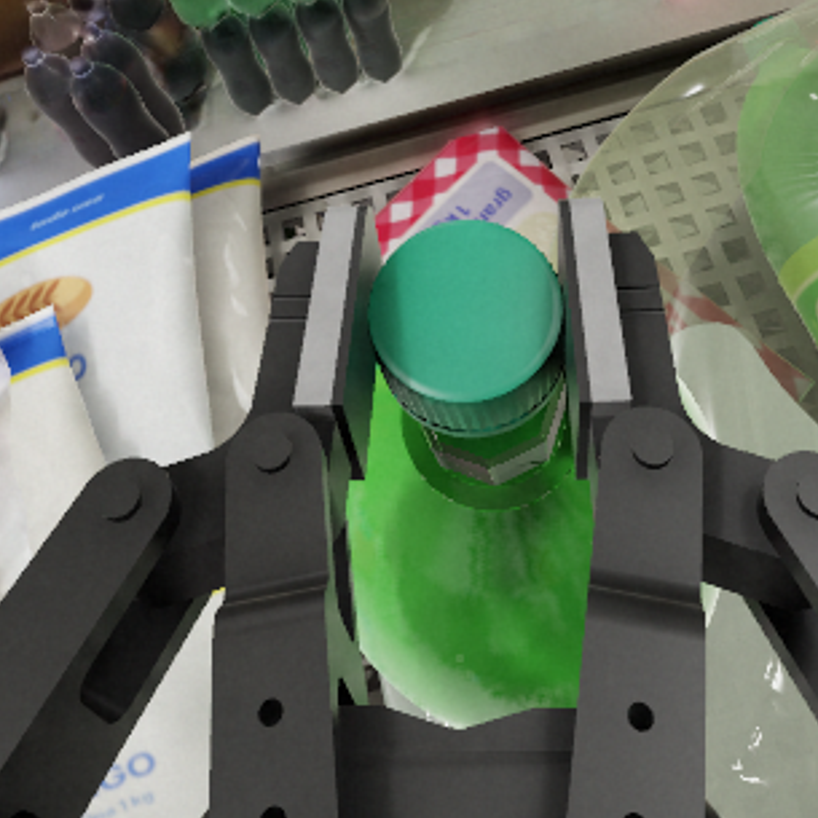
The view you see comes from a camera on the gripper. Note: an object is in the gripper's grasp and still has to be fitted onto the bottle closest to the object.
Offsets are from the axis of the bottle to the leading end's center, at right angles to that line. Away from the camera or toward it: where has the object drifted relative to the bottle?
Away from it

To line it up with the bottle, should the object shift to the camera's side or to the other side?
the camera's side
